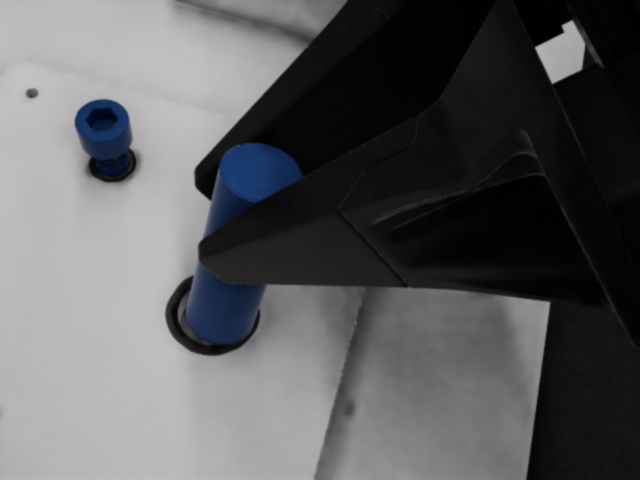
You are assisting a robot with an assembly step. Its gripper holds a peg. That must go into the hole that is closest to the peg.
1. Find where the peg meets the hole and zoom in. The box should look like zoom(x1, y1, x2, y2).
zoom(100, 190, 370, 460)
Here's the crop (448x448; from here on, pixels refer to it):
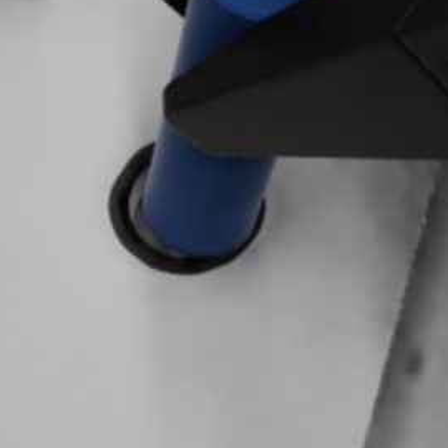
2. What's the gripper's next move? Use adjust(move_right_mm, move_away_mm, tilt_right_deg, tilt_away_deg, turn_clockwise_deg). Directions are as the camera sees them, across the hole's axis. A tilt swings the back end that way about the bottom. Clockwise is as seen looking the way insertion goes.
adjust(-1.3, 2.7, -11, -10, 0)
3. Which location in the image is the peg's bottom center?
(198, 211)
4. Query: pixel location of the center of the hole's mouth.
(188, 201)
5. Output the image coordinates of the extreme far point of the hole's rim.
(185, 148)
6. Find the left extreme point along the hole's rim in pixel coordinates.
(128, 206)
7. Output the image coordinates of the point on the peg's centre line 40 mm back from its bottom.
(253, 23)
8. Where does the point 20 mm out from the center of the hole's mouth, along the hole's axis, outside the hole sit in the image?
(184, 140)
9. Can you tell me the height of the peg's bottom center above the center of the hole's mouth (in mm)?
2.7 mm
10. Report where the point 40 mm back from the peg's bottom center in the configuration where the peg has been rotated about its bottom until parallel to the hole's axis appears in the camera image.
(190, 73)
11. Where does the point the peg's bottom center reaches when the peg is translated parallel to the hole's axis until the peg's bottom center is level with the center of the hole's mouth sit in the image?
(199, 218)
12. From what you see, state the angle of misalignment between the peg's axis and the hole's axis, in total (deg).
15 degrees
